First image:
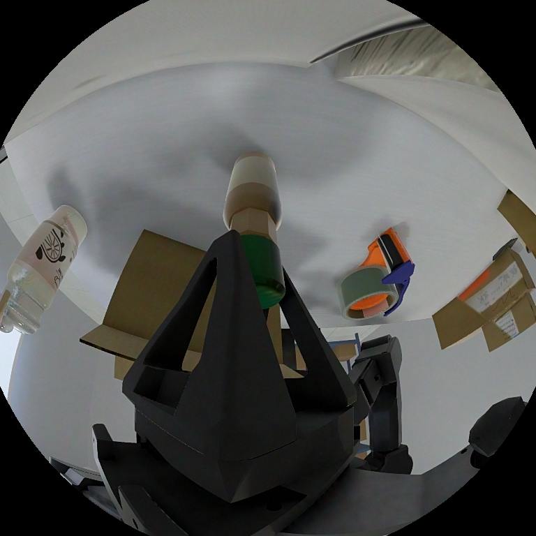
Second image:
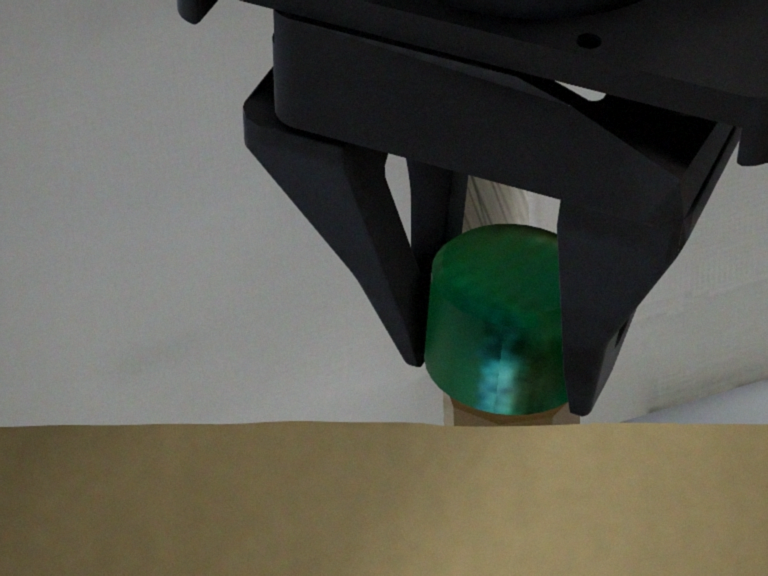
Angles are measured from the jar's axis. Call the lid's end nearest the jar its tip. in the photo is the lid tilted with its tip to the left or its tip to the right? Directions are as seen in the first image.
left

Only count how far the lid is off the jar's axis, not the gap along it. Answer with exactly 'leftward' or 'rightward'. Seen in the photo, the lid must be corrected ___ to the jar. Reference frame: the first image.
rightward

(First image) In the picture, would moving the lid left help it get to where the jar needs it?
No

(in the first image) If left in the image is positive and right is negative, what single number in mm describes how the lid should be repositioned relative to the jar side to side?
-0.8 mm

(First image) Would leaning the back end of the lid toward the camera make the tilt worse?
No

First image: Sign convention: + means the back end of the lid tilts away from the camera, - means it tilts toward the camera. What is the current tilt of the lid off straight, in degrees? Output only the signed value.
+4
